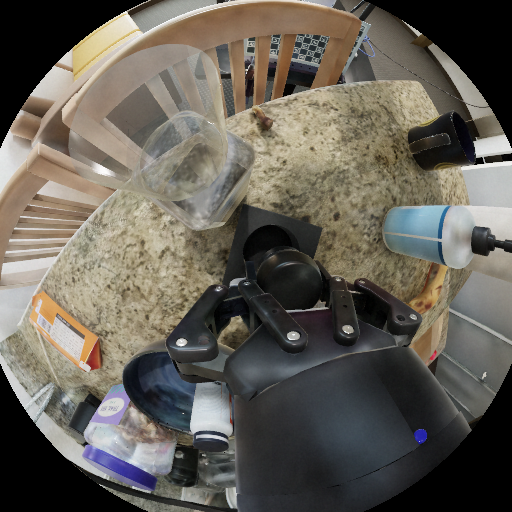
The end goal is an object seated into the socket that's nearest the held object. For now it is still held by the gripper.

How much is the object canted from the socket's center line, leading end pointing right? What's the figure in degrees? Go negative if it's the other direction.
2
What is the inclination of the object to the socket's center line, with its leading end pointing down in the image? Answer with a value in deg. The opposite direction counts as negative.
-6
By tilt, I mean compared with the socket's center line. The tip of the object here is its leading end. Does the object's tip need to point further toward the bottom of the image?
Yes
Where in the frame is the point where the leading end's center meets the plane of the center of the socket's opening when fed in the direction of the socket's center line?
(281, 269)
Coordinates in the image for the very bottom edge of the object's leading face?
(280, 293)
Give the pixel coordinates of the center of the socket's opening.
(272, 253)
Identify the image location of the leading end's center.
(282, 270)
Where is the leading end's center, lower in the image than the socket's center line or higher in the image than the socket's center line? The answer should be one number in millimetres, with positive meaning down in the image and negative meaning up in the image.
15
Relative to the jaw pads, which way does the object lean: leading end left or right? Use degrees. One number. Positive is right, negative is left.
0
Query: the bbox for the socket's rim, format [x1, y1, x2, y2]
[242, 224, 299, 281]
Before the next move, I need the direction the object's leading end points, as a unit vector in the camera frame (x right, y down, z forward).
[-0.05, -0.28, 0.96]
